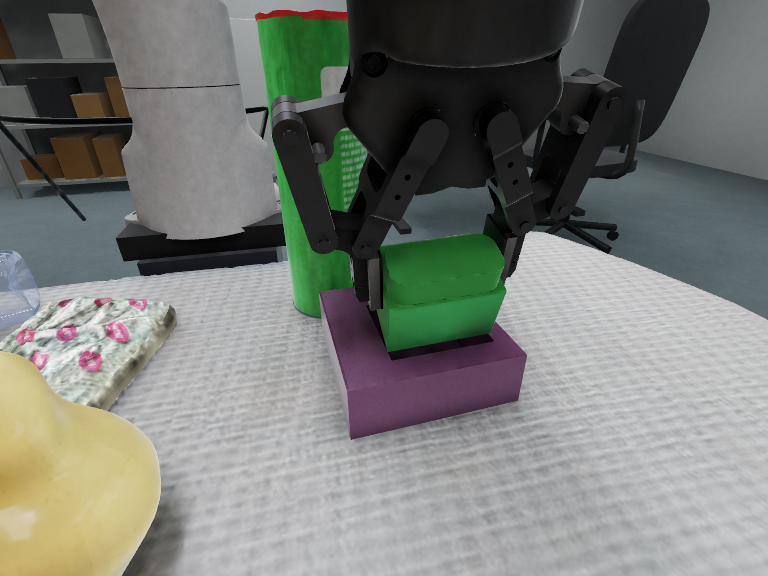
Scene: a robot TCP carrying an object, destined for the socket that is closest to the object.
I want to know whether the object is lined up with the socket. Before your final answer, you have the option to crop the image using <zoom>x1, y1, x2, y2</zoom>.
<zoom>360, 140, 630, 410</zoom>
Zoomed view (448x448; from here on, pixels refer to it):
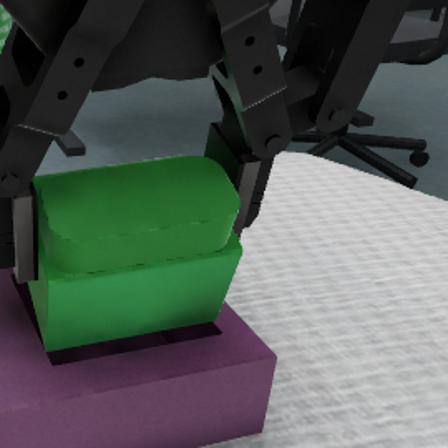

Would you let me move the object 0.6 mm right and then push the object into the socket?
Not yet. Tilt the object's rear end 4° left and 21° farther from the camera, pivoting on its bottom. Twist it 3° counterclockwise, as seen from its rear end. Then make that move, and guide it straight in.

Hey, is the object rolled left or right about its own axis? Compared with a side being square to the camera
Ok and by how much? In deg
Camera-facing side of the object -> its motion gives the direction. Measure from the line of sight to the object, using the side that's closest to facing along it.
Right, 23°

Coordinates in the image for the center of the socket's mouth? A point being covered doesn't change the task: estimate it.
(109, 302)

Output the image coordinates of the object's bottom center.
(108, 269)

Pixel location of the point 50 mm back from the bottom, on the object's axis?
(124, 170)

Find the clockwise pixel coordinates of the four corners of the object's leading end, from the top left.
(12, 223), (161, 200), (216, 320), (45, 352)

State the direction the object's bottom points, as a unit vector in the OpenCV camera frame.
[-0.01, 0.63, 0.77]

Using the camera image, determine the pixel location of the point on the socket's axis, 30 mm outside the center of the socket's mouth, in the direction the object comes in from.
(112, 231)

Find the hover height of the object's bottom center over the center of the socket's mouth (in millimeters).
14.4 mm

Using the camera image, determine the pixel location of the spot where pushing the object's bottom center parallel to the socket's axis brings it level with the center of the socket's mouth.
(107, 301)

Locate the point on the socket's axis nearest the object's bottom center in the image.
(110, 269)

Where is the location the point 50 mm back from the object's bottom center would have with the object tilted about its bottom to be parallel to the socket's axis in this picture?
(114, 138)
